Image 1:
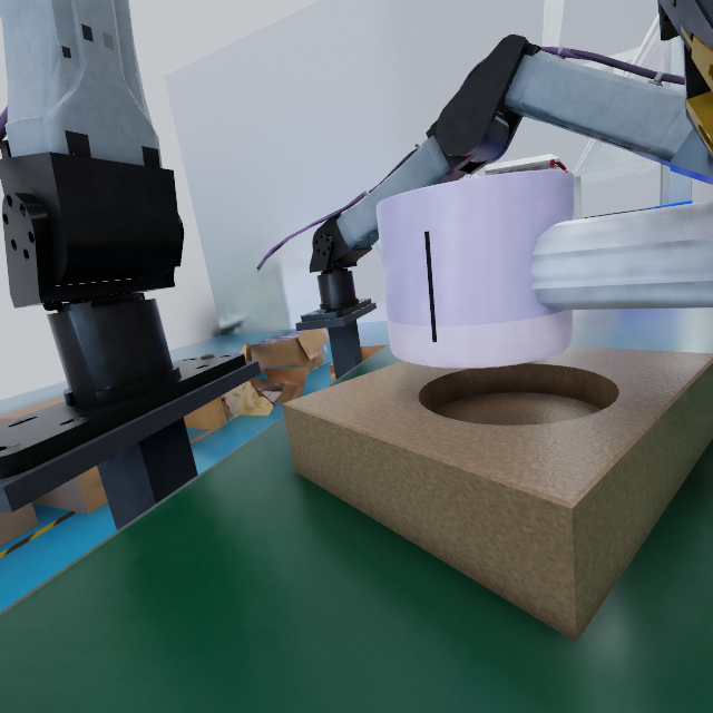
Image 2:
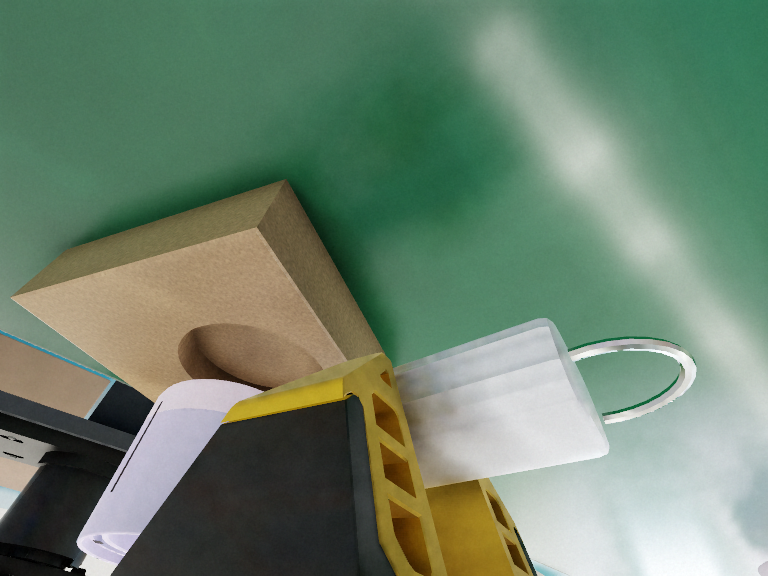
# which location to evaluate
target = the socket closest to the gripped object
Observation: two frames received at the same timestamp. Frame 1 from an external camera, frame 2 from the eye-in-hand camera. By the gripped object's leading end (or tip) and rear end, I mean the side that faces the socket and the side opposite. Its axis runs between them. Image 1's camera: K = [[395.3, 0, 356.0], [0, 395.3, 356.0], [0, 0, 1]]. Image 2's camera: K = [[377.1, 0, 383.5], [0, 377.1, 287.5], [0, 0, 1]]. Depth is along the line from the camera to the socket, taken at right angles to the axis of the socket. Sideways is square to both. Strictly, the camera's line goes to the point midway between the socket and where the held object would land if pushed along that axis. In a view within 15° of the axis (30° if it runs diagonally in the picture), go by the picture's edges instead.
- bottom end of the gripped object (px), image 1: (475, 345)
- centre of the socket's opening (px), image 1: (509, 388)
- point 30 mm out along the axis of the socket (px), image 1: (504, 310)
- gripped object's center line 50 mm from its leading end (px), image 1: (468, 205)
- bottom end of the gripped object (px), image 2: (233, 418)
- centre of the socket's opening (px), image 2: (253, 373)
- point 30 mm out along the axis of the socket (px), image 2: (228, 434)
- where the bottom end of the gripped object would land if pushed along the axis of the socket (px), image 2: (247, 383)
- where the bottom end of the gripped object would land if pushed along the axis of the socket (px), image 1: (479, 390)
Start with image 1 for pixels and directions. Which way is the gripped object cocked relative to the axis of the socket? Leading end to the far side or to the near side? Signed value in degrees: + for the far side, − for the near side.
1
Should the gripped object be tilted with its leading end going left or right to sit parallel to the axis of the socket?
right
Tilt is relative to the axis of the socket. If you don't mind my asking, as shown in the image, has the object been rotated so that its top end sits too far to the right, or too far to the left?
Its top end sits 2° too far to the right.
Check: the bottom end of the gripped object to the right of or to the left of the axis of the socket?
left
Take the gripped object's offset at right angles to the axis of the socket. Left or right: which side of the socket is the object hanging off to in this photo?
left
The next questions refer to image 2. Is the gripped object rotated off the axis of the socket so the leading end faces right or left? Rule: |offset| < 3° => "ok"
ok
